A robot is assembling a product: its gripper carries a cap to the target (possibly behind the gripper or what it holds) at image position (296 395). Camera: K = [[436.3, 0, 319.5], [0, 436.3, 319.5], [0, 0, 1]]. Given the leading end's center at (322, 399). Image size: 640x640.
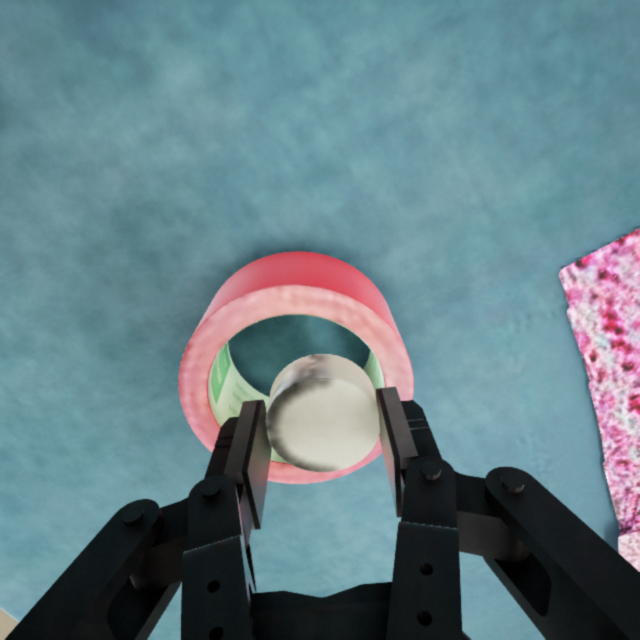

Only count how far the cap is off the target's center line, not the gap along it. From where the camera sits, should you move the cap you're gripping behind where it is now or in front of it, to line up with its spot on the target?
Behind
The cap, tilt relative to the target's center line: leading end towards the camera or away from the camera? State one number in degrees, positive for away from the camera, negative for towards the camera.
+1
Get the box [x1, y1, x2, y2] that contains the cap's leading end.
[270, 353, 374, 441]
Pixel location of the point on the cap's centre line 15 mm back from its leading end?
(323, 423)
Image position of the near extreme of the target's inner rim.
(296, 313)
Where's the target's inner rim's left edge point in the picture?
(206, 394)
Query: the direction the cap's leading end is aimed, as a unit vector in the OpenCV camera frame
[-0.01, -0.39, 0.92]
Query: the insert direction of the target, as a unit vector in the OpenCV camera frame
[-0.01, -0.41, 0.91]
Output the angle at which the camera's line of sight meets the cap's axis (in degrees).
34°
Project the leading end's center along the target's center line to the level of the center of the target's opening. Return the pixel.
(321, 379)
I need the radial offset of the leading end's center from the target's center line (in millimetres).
13.3 mm
